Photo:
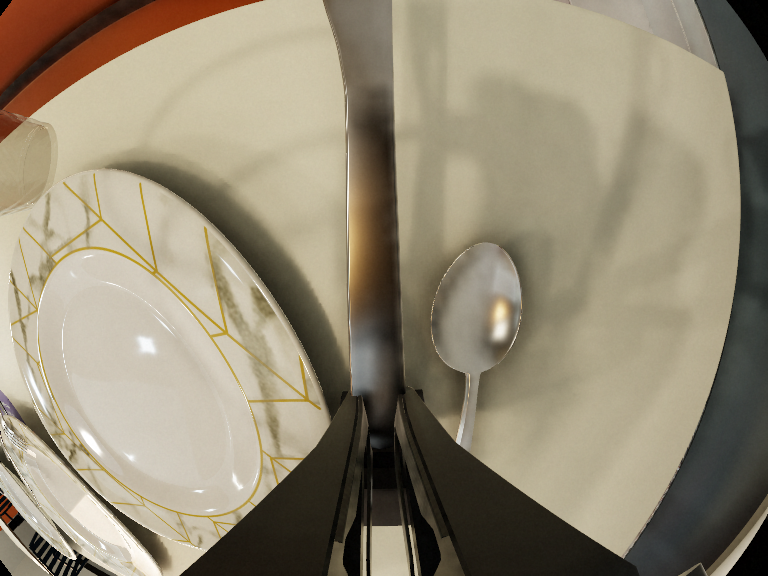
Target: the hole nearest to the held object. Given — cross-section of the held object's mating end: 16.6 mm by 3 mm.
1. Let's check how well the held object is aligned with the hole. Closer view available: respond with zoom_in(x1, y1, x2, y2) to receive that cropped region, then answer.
zoom_in(260, 280, 510, 530)
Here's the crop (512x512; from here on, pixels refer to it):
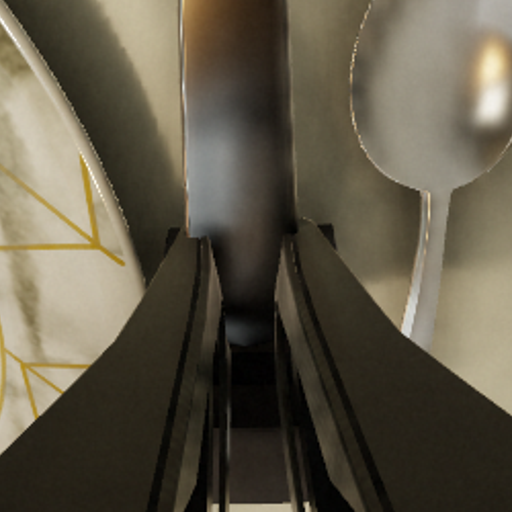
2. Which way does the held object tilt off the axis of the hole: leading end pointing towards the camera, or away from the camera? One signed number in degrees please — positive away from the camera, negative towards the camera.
11
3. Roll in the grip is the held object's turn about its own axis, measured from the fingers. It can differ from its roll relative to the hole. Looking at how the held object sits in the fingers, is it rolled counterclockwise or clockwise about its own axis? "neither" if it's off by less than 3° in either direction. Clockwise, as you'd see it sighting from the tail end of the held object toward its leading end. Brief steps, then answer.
Across its leading end, its midline runs from (217, 341) to (277, 338)
Square in the fingers, that would run from (217, 341) to (277, 337)
So it's rolled about 1° clockwise
=> neither
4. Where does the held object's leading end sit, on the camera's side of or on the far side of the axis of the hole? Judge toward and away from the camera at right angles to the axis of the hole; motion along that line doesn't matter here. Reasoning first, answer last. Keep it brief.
Leading end at (247, 339), hole at (259, 368)
Gap along the axis ≈ 3.1 mm
Pushed straight in, it lands at (248, 353)
Its miss has a component of 15.4 px away from the camera
Scale that way ≈ 3.96 px/mm
Offset = 15.4 / 3.96 = 3.9 mm
=> Far side
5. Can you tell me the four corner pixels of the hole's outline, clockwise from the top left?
(194, 352), (324, 349), (329, 382), (190, 385)
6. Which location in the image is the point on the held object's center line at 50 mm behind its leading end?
(233, 80)
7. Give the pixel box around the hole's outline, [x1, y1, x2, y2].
[190, 349, 329, 385]
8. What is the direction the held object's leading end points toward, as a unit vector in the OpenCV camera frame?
[0.03, 0.91, 0.42]
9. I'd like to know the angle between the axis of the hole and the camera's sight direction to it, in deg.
46°
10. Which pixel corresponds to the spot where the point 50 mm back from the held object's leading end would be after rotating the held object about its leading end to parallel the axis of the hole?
(233, 49)
